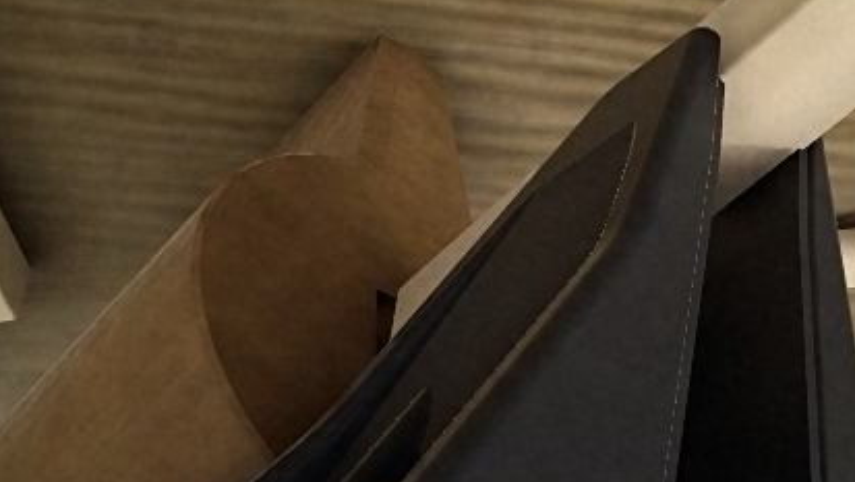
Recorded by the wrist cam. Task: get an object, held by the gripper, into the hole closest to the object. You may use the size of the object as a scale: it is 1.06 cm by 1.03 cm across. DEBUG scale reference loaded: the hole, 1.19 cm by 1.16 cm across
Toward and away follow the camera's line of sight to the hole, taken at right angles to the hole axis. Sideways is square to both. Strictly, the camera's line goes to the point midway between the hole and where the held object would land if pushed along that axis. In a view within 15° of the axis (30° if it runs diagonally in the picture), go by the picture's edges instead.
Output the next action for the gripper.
Twist the object 8° counterclockwise, as seen from its tail end. Shift the object 1.5 mm away from the camera. Then guide it straight in.

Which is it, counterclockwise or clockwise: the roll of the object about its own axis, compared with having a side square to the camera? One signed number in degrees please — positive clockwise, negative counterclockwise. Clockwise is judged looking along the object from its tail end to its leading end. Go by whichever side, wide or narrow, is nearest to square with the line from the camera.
-28
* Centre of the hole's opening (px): (422, 355)
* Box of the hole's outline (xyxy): [375, 287, 470, 424]
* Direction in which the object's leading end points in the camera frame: [-0.68, 0.58, 0.43]
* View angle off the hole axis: 55°
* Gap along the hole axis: 2.3 mm
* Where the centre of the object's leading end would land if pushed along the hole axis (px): (418, 363)
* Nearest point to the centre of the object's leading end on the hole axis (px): (437, 342)
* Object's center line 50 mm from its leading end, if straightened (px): (829, 10)
